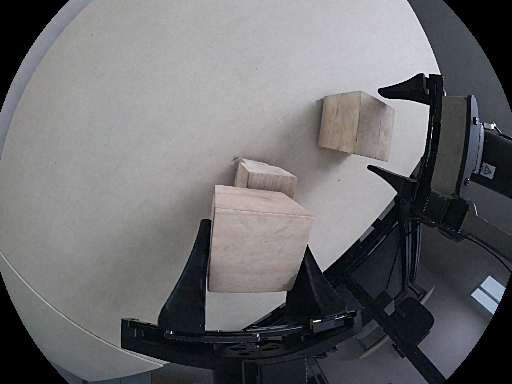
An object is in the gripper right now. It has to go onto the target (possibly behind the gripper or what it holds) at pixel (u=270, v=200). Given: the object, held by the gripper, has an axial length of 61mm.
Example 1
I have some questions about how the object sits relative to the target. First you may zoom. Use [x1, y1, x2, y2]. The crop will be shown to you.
[180, 110, 350, 280]
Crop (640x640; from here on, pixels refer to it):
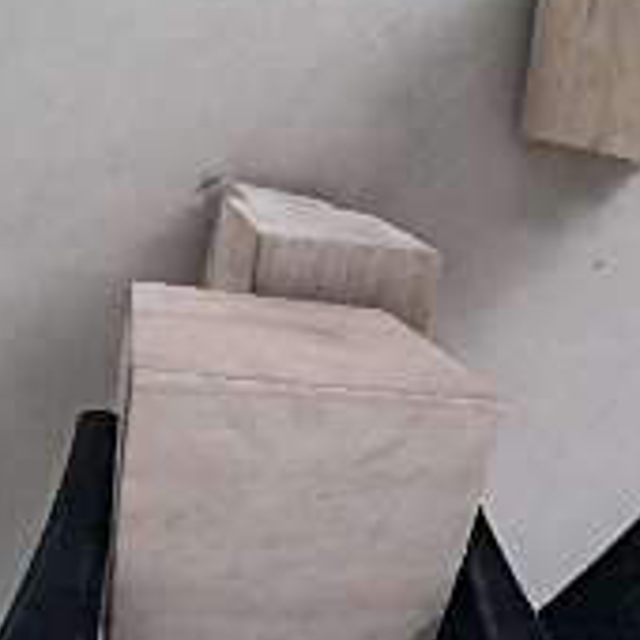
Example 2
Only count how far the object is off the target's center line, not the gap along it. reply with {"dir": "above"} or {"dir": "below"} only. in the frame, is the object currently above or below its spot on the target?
{"dir": "below"}
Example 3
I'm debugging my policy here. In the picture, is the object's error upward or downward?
Downward
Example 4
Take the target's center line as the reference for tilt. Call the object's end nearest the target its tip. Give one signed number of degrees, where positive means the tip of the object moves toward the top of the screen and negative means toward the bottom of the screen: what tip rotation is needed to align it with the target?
5
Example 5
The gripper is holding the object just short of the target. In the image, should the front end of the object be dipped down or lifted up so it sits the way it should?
up
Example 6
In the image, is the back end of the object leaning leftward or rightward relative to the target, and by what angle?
Leftward, 3°
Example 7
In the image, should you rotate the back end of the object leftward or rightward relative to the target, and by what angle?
Rightward, 3°
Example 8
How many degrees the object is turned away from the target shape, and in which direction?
2° clockwise
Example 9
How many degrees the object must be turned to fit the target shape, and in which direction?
2° counterclockwise
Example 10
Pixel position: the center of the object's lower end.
(242, 417)
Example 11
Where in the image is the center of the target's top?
(339, 340)
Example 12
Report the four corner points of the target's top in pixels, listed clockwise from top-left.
(259, 233), (446, 254), (404, 429), (230, 426)
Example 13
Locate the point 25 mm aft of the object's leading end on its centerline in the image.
(261, 463)
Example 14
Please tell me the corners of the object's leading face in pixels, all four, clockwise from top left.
(129, 278), (385, 310), (337, 529), (105, 516)
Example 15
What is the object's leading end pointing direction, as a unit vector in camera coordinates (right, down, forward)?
[-0.21, -0.24, 0.95]
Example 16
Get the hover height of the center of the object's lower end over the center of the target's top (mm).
7
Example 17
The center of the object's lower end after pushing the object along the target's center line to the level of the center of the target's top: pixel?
(236, 404)
